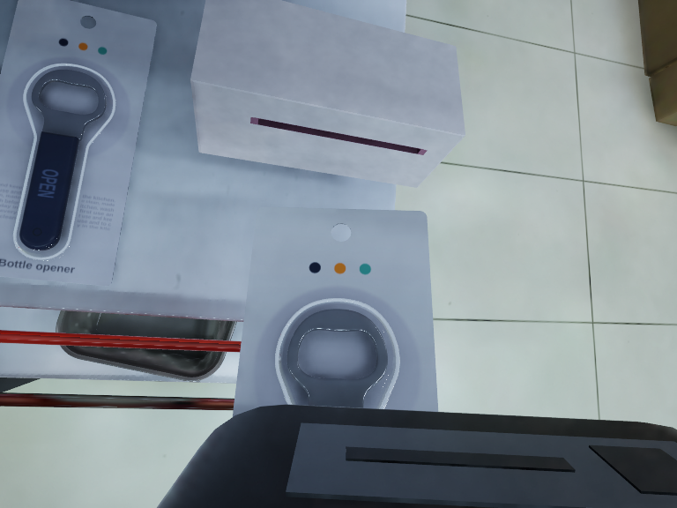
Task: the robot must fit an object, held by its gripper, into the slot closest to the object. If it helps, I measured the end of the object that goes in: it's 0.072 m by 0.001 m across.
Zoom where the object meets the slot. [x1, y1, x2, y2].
[90, 50, 490, 450]
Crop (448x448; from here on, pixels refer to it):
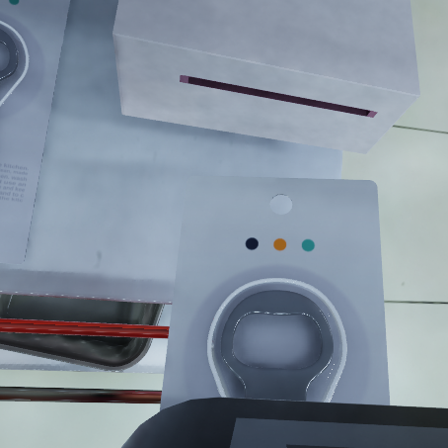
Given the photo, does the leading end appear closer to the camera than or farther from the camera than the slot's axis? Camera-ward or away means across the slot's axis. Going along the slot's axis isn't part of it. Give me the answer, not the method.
farther
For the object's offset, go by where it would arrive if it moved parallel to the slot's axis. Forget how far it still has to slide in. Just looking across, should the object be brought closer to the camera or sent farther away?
closer
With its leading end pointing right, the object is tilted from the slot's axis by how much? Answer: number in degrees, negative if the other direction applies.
0
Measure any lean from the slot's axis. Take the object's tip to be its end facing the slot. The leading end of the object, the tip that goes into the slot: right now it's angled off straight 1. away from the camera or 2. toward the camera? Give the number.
1
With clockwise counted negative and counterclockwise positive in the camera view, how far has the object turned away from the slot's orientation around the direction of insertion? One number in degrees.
+15°
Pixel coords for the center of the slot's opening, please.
(283, 97)
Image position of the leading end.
(282, 178)
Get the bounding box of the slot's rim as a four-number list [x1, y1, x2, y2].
[188, 76, 370, 116]
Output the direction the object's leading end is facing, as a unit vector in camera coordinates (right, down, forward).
[0.03, -0.93, 0.37]
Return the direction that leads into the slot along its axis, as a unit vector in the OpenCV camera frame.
[0.02, -0.94, 0.34]
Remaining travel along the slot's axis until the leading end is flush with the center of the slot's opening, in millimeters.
35 mm
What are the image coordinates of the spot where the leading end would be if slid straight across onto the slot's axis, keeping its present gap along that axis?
(281, 175)
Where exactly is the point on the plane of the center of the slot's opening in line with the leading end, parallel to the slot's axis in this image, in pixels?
(283, 101)
